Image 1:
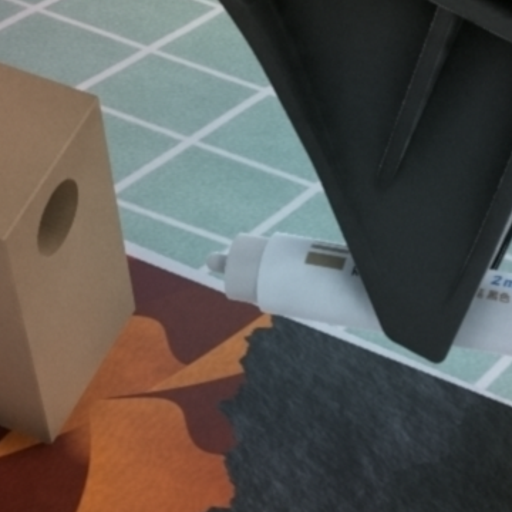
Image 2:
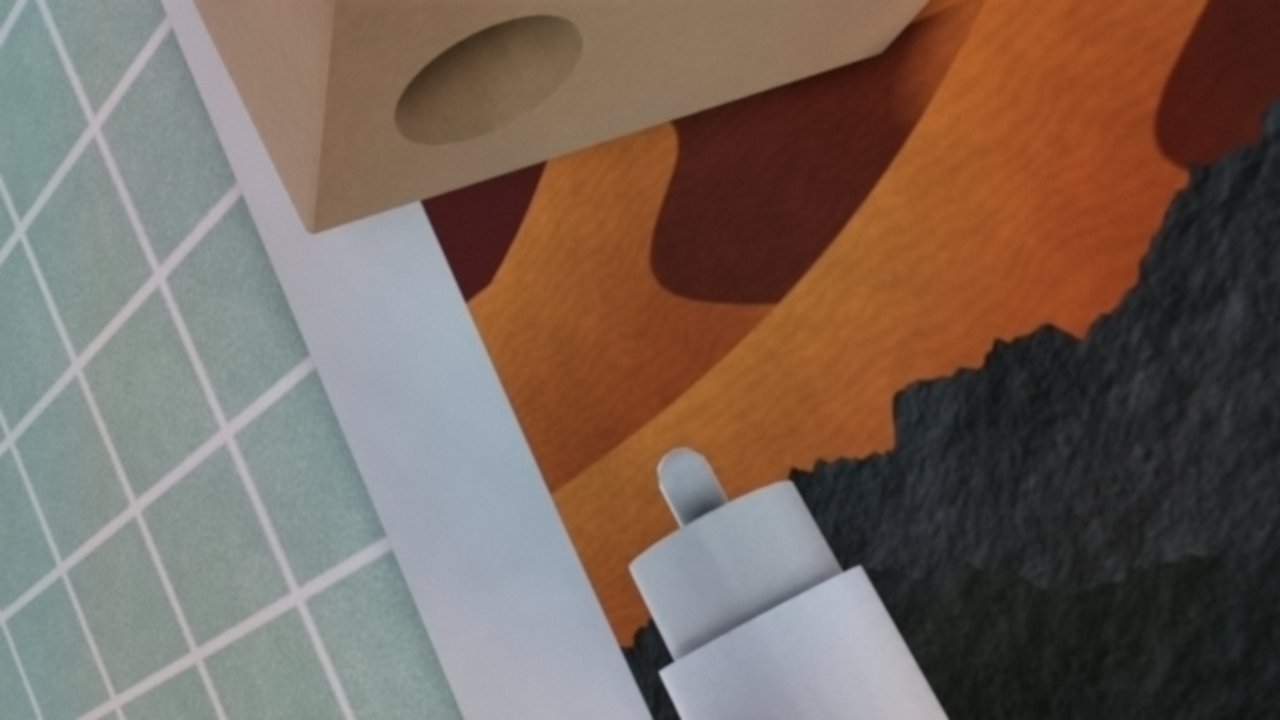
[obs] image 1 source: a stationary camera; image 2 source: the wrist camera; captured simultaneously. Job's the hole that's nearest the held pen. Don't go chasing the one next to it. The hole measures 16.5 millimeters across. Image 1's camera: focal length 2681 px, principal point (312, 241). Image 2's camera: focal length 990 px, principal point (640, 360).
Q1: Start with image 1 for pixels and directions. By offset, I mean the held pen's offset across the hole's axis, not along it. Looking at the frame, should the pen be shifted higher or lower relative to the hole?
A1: Lower

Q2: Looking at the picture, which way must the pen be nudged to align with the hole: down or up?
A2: Down

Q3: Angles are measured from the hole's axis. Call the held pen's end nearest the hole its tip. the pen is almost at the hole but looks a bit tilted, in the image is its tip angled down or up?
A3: its tip is angled down.

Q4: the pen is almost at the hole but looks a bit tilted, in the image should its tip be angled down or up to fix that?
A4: its tip should be angled up.

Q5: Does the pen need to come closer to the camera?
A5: No.
